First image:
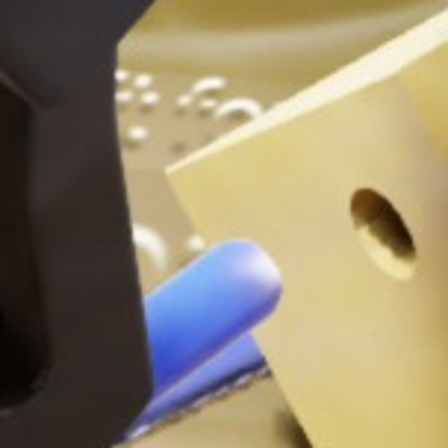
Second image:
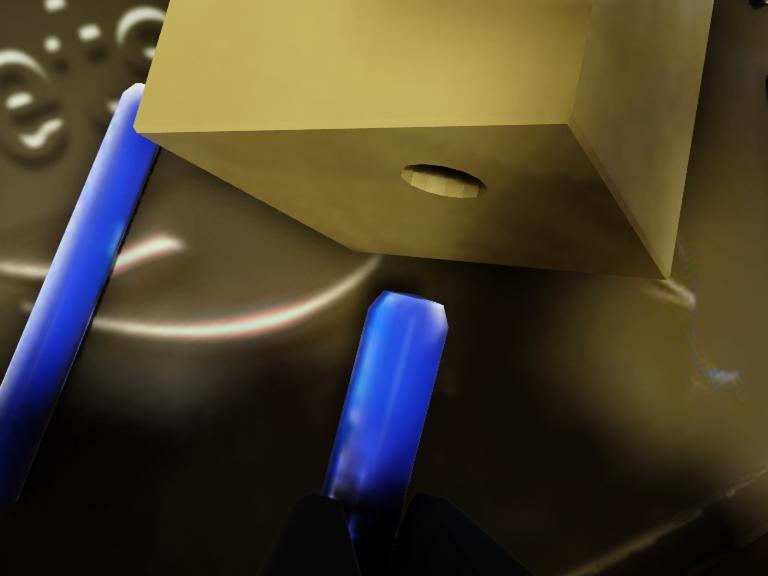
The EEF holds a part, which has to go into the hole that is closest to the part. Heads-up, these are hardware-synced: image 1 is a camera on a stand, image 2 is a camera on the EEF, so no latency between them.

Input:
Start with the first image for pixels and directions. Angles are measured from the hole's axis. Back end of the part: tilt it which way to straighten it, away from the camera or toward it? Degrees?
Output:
Toward the camera, 6.6°

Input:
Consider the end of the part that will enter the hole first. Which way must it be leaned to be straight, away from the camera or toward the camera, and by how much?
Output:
Away from the camera, 6.6°

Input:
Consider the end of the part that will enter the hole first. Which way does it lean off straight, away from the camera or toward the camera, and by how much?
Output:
Toward the camera, 6.6°

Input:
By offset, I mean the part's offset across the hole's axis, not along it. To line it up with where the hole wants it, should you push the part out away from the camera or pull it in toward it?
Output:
Push out

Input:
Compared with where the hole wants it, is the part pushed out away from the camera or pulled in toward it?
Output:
Pulled in

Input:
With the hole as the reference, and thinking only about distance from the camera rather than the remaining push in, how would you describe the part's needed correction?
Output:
Further from the camera

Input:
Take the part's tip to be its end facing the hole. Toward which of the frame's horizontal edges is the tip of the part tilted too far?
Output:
Toward the top edge

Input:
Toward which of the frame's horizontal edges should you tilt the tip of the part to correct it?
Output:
Toward the bottom edge

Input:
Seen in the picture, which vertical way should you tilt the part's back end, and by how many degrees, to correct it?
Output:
Up, 6.5°

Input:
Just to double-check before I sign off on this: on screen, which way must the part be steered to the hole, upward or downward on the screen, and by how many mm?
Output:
Downward, 2.6 mm
